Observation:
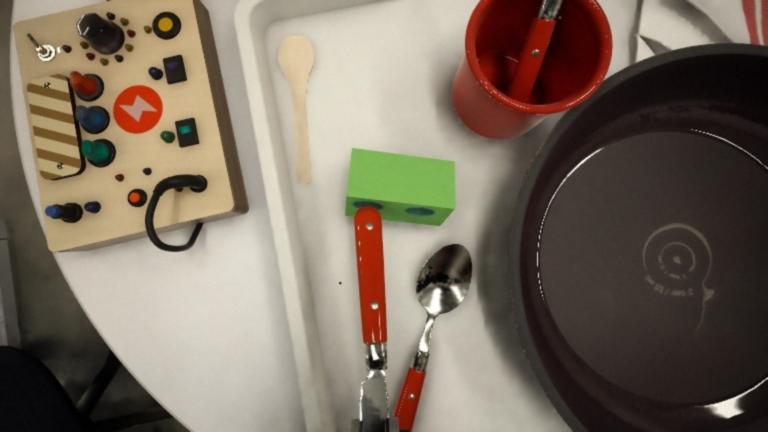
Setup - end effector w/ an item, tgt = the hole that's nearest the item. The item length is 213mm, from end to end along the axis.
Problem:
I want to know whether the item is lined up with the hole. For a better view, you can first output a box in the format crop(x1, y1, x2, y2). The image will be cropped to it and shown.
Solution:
crop(290, 170, 410, 290)
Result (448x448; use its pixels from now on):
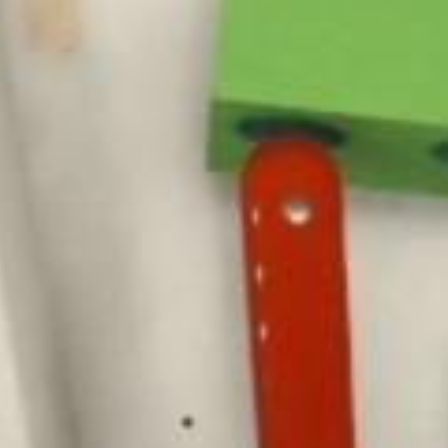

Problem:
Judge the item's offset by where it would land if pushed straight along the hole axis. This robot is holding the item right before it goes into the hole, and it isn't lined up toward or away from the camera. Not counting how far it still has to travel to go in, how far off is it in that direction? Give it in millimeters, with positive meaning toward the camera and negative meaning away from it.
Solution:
+3.8 mm

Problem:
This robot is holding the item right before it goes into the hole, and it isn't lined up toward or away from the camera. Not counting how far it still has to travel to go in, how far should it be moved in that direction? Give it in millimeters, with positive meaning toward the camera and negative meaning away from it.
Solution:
-3.8 mm

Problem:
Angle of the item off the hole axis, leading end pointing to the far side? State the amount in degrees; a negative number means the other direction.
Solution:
1

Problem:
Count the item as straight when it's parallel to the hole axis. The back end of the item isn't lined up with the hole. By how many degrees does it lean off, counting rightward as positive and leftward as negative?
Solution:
+8°

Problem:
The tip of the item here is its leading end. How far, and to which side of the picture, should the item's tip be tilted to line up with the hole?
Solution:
8° to the right
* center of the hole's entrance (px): (291, 133)
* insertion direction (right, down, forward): [0.06, -0.92, 0.38]
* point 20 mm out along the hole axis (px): (282, 233)
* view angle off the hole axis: 66°
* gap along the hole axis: 2.5 mm
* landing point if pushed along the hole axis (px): (288, 124)
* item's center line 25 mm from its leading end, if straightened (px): (275, 266)
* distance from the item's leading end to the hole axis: 3.9 mm
